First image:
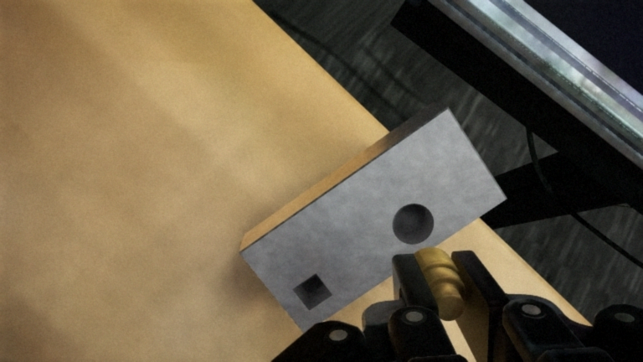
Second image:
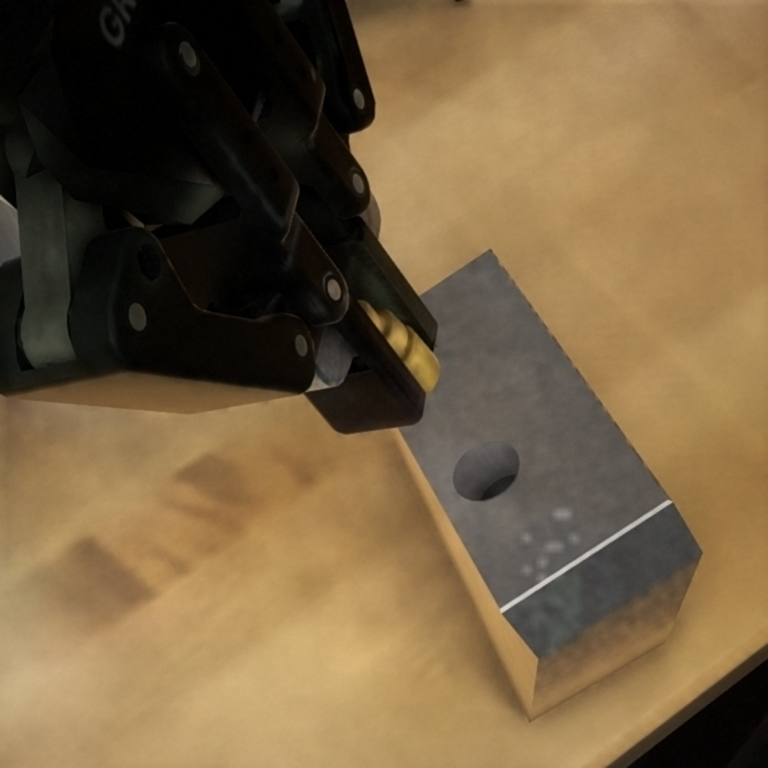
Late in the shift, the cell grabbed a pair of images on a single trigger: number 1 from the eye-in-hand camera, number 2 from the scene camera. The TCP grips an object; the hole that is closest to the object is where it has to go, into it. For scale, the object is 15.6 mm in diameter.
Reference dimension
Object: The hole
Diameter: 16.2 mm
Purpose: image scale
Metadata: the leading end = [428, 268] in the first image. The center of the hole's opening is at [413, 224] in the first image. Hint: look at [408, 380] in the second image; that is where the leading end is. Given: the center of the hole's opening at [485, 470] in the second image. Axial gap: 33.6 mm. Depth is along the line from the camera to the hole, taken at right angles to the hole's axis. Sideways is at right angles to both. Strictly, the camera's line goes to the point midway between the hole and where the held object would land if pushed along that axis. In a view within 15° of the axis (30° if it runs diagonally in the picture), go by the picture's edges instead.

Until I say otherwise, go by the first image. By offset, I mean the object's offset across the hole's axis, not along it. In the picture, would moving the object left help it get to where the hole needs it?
No
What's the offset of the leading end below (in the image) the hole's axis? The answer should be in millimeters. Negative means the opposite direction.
+4
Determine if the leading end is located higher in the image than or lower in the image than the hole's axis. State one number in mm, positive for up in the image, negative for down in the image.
-4
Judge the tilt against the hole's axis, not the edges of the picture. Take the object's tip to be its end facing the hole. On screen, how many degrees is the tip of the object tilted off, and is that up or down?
4°, up
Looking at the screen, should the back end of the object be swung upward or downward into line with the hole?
upward
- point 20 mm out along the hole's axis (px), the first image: [425, 242]
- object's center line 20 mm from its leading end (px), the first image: [445, 300]
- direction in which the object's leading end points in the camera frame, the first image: [-0.04, -0.29, 0.96]
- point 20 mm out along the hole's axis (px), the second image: [450, 421]
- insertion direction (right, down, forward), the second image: [0.43, 0.57, 0.70]
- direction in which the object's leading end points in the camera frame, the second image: [0.49, 0.55, 0.67]
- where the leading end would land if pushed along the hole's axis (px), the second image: [470, 464]
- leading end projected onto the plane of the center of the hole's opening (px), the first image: [407, 234]
